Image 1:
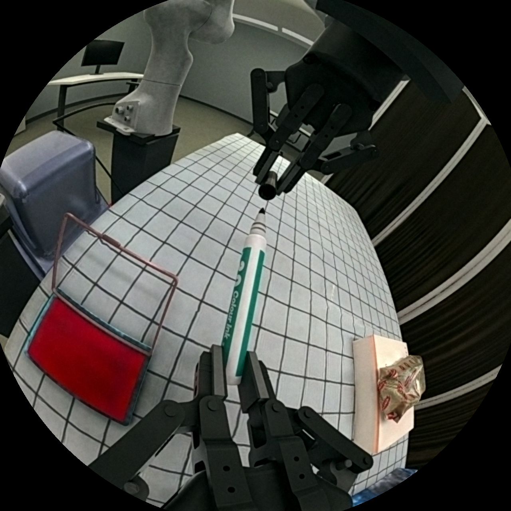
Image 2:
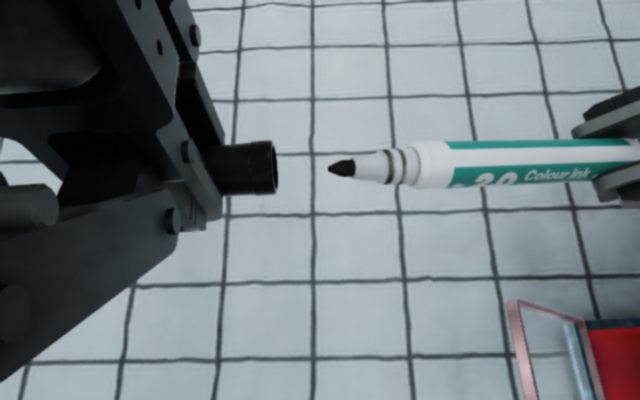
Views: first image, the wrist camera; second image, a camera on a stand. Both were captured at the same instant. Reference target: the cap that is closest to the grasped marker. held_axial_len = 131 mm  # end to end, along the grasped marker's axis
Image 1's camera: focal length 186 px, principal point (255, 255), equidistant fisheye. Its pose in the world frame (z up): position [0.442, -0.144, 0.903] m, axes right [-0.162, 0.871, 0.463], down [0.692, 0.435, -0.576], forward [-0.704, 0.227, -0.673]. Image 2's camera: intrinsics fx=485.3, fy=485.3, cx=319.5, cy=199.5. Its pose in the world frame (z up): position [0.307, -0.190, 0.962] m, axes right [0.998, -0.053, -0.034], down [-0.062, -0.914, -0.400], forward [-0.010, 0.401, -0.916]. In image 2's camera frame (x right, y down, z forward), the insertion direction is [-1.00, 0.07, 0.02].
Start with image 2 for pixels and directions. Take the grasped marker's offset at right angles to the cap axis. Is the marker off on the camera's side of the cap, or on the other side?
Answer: the other side

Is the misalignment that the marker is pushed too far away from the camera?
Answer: Yes

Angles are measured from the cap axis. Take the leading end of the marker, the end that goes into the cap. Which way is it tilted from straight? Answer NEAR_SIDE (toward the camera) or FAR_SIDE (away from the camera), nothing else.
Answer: NEAR_SIDE

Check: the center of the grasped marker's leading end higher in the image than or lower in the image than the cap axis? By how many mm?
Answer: lower, 1.6 mm

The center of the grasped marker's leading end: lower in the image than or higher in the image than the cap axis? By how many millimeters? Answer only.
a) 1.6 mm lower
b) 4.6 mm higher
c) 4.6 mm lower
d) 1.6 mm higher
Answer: a
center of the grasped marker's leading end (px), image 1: (262, 208)
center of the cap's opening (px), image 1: (267, 192)
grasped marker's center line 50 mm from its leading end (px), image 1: (251, 264)
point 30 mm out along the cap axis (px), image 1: (263, 209)
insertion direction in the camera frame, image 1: [0.16, -0.68, 0.71]
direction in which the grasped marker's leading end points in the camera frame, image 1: [0.18, -0.90, 0.40]
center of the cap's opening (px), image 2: (274, 167)
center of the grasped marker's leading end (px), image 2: (328, 168)
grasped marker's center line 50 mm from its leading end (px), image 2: (462, 164)
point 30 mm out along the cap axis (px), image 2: (376, 160)
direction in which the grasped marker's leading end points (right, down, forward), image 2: [-0.93, 0.05, -0.36]
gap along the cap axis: 15.8 mm
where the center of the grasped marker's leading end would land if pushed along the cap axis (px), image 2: (277, 172)
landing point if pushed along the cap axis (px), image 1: (265, 199)
